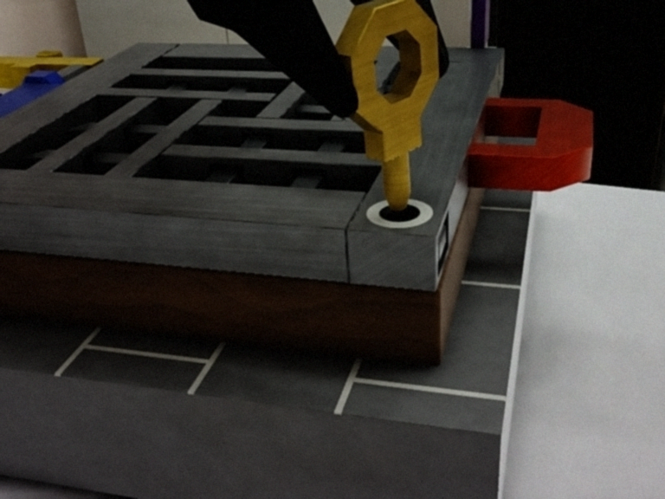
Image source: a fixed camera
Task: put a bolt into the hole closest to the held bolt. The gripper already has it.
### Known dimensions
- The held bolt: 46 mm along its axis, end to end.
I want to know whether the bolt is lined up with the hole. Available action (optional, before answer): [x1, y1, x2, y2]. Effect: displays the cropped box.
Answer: [310, 50, 510, 250]
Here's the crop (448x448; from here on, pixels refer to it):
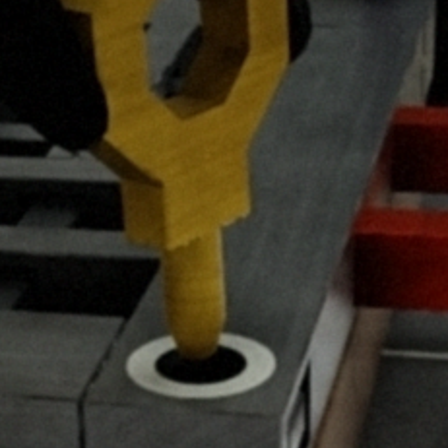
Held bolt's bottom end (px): (197, 353)
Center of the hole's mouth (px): (200, 364)
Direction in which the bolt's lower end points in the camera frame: [0.10, 0.88, 0.46]
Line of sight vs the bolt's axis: 65.1°
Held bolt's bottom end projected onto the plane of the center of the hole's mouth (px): (198, 367)
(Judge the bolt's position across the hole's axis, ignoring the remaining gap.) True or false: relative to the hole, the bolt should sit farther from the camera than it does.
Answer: True
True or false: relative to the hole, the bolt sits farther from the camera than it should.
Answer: False
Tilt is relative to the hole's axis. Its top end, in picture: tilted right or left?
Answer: left
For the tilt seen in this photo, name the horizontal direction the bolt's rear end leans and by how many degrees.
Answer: Left, 2.7°
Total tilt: 2.9°
